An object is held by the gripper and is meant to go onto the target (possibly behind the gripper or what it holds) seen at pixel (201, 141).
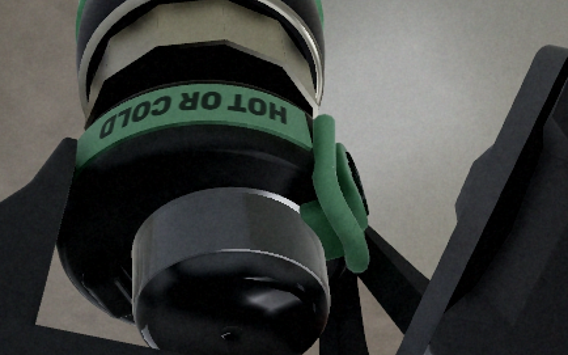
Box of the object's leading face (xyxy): [67, 77, 338, 276]
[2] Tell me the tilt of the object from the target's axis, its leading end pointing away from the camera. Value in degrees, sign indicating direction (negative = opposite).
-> 0
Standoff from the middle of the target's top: 0.0158 m
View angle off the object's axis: 44°
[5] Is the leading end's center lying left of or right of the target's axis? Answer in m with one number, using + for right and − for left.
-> -0.0005
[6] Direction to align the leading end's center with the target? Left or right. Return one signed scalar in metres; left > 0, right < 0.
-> -0.0005
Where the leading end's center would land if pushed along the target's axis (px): (200, 152)
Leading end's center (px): (201, 190)
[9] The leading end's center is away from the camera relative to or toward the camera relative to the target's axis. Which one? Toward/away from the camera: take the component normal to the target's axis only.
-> Away
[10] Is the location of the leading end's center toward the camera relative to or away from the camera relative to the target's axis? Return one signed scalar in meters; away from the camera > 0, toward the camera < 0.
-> 0.0038
